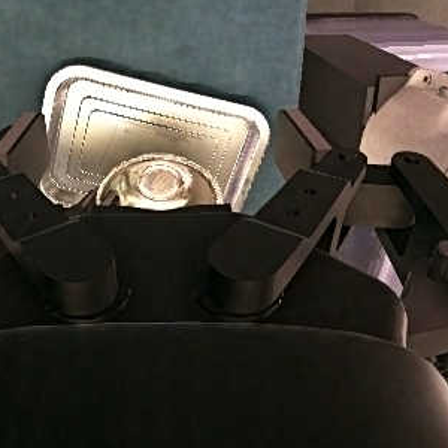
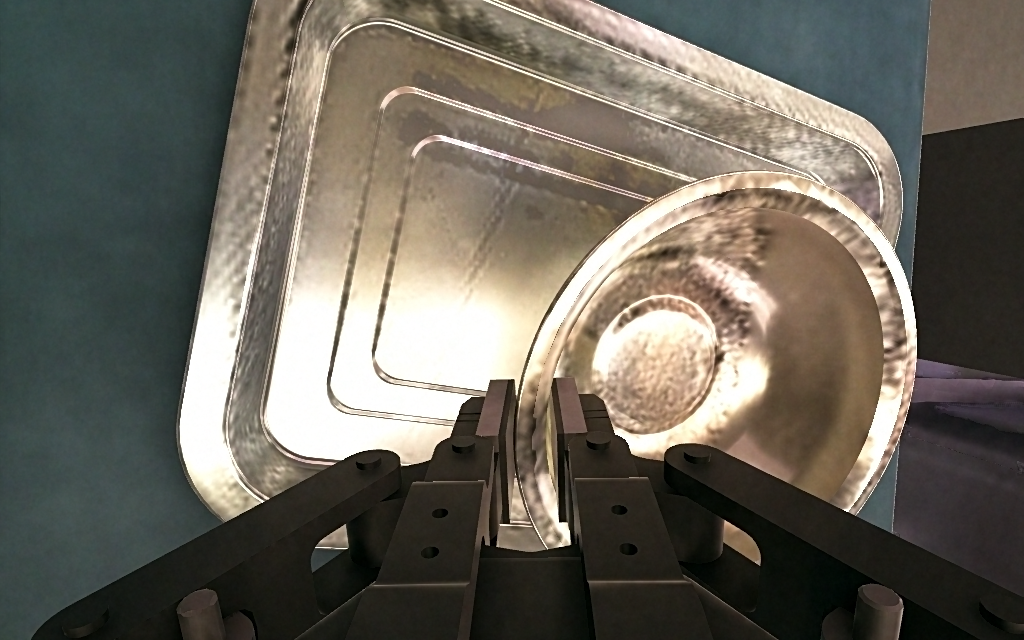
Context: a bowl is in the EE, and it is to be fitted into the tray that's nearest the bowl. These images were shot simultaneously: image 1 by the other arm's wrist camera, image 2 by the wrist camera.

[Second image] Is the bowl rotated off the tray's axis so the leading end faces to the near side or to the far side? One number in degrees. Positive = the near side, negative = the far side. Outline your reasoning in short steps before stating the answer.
If it were straight, the bowl would be seen about 36° from end-on
It's seen about 36° from end-on
Its tail end leans 36 - 36 = 0°
Answer: 0
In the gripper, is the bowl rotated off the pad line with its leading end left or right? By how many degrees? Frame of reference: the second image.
19° left
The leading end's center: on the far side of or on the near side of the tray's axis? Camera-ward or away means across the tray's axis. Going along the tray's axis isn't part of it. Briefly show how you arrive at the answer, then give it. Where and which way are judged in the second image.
The second image: leading end at (656, 365), tray at (614, 303)
The first image: leading end at (160, 182), tray at (146, 163)
Let g be the gap along the axis, d the offset away from the second image's camera, and s the offset downward in the second image
s ≈ 16.7 mm
In the second image it looks 18.8 mm out along the axis: 0.5 g + 0.86 d - 0.07 s = 18.8
In the first image it looks 15.0 mm across the axis (right is positive): 0.95 d - 0.31 s = 15.0
Solving: g = 3.4 mm, d = 21.2 mm
Answer: Far side
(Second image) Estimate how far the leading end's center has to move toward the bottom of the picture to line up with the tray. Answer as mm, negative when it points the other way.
-16.7
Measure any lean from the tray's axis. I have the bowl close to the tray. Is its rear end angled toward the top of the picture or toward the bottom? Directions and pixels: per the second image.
Bottom
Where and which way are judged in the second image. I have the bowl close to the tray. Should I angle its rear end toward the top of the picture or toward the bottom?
Top
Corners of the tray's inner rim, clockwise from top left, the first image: (60, 70), (266, 121), (220, 236), (37, 196)
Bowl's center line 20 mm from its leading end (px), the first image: (159, 193)
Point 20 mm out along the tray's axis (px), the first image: (146, 172)
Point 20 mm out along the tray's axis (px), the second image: (646, 309)
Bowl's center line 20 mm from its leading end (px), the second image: (689, 384)
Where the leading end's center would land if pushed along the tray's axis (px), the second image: (650, 363)
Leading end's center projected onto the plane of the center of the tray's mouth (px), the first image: (160, 181)
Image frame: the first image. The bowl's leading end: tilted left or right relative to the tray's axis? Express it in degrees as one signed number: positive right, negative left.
3
